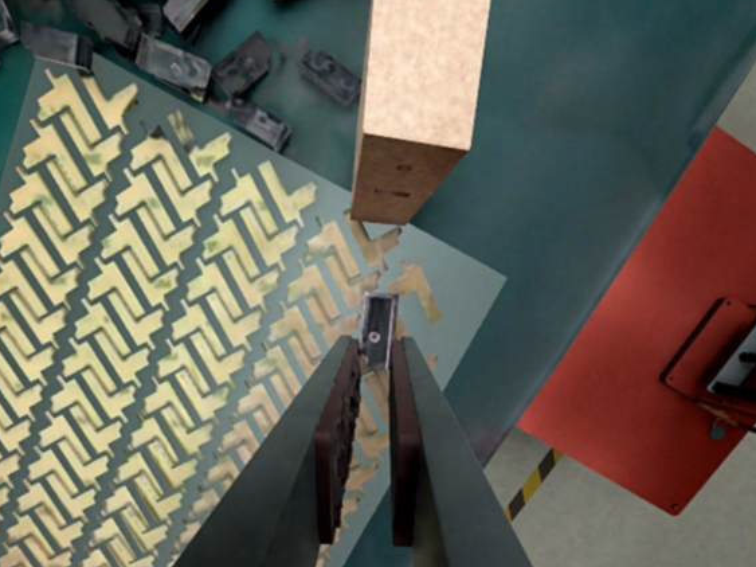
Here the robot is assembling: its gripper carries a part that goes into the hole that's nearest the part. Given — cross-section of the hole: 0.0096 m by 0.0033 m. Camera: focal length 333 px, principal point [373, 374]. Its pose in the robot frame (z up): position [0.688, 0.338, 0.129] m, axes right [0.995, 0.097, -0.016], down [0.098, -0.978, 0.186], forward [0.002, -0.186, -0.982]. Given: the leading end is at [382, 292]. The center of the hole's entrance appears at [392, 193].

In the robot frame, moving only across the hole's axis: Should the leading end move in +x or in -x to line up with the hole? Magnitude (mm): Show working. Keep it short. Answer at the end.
Move right ≈ 0.0 mm, along [1.00, 0.00, 0.00]
Move away from the camera ≈ 3.1 mm, along [0.00, 0.00, -1.00]
x: 0.0 × 1.0 + 3.1 × 0.0 = 0.0 mm
So: 0.0 mm

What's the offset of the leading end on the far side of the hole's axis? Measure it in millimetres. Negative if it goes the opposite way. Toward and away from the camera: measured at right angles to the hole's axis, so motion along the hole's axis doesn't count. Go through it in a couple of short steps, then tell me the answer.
Leading end at [382, 292], hole at [392, 193]
Gap along the axis ≈ 26.0 mm
Pushed straight in, it lands at [392, 189]
Its miss has a component of 4.2 px toward the camera
Scale that way ≈ 1.38 px/mm
Offset = 4.2 / 1.38 = 3.0 mm
So: -3.0

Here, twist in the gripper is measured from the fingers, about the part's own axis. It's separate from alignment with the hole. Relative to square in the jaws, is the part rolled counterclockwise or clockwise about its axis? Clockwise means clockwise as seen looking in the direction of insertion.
Clockwise

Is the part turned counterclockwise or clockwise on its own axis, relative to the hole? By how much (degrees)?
14° clockwise

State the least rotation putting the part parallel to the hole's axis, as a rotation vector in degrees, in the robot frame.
[0, 0, -1]

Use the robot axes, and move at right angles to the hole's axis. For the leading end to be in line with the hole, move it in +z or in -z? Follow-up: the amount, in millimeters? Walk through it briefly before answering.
Move right ≈ 0.0 mm, along [1.00, 0.00, 0.00]
Move away from the camera ≈ 3.1 mm, along [0.00, 0.00, -1.00]
z: 0.0 × 0.0 + 3.1 × -1.0 = -3.1 mm
So: 3.1 mm -z

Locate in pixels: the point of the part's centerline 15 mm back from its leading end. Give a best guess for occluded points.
[377, 348]

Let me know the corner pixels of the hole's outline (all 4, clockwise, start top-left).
[374, 188], [411, 193], [408, 197], [373, 192]

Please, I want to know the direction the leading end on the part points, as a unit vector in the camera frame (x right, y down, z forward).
[0.09, -0.98, -0.18]
